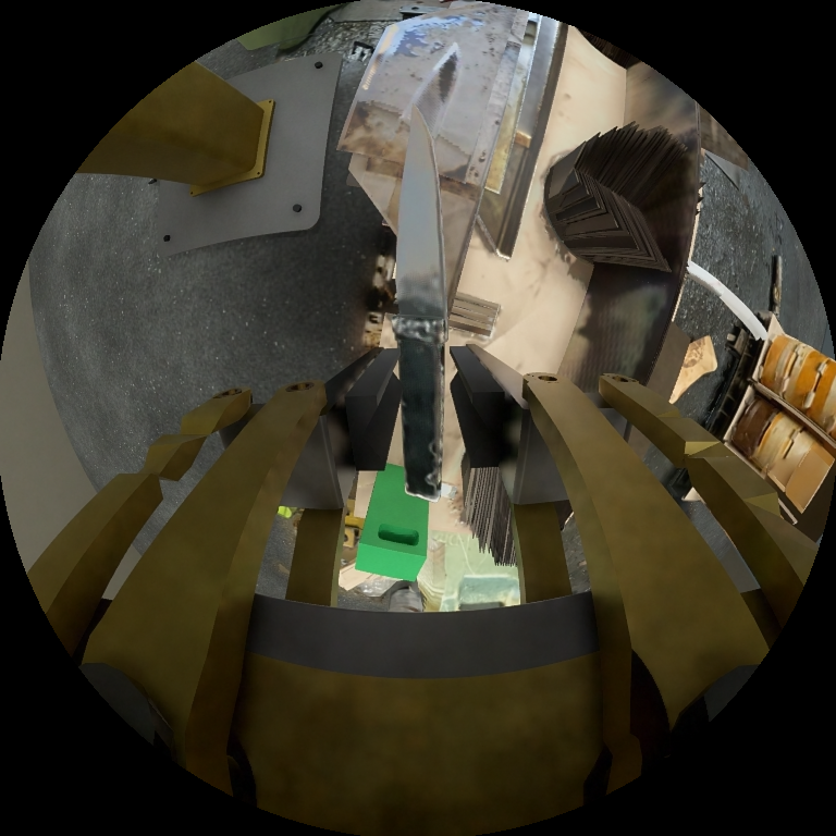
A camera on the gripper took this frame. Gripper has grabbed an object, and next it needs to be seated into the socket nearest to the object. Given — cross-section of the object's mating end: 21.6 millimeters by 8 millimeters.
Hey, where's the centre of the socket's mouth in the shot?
x=398, y=534
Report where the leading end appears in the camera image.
x=423, y=496
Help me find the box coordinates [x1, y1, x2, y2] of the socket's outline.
[377, 523, 418, 545]
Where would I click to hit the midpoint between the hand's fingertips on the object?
x=425, y=369
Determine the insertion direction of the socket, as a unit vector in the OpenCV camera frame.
[-0.24, 0.84, 0.48]
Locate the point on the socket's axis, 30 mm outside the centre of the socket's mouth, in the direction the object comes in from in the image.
x=408, y=505
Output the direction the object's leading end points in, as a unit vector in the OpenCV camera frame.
[0.02, 0.88, 0.47]
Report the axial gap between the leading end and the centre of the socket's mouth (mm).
36 mm
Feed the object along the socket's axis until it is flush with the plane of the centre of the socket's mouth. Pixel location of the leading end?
x=409, y=532
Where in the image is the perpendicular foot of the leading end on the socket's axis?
x=411, y=498
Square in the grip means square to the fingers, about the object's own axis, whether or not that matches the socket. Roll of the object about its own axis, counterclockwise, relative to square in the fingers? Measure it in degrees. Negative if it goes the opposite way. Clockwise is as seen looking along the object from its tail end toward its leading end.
-26
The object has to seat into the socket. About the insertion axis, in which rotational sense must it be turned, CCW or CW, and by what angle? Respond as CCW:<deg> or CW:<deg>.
CCW:24
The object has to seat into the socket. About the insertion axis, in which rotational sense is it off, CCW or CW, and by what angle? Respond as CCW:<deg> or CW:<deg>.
CW:24
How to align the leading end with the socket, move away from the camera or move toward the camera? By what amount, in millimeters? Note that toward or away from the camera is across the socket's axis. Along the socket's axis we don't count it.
Toward, 5 mm
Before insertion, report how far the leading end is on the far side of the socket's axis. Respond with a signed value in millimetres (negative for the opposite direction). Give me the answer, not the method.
5
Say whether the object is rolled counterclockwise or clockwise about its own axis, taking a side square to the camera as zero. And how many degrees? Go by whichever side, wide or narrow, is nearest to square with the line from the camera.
Clockwise, 27°
